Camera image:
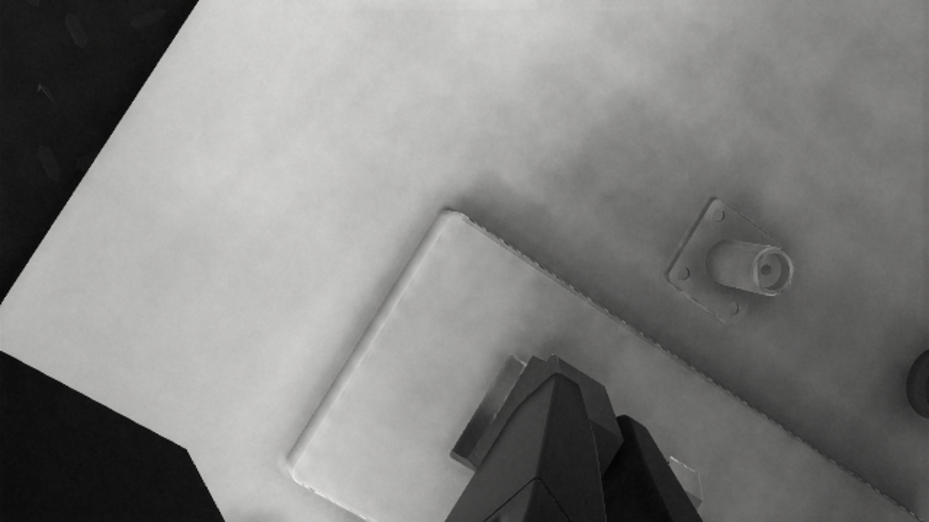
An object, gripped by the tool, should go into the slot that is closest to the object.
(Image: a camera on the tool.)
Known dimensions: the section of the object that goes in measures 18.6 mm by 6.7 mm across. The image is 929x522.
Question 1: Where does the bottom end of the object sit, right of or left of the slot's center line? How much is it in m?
0.0028 m right
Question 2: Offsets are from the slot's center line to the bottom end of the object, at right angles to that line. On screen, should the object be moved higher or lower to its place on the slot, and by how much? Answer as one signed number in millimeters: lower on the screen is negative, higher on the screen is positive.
-0.8 mm
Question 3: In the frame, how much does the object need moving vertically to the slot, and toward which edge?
0.8 mm, toward the bottom edge
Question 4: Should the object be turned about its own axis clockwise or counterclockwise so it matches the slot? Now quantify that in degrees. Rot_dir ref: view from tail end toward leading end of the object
1° clockwise
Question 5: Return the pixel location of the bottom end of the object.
x=519, y=413
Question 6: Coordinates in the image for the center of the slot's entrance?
x=498, y=415
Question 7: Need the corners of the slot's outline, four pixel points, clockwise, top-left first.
x=510, y=354, x=546, y=376, x=485, y=476, x=449, y=455
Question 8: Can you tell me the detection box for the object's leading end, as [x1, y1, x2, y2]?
[474, 355, 564, 471]
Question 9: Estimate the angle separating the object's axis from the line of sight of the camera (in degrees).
25
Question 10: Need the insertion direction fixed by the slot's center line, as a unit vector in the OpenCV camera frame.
[-0.30, -0.10, 0.95]
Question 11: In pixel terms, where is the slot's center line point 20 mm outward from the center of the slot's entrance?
x=542, y=447
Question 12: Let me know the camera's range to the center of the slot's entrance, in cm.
18.6 cm
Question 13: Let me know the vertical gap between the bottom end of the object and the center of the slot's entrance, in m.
0.0027
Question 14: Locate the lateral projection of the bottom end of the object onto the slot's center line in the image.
x=503, y=419
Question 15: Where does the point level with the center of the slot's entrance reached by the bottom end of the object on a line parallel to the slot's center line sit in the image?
x=514, y=409
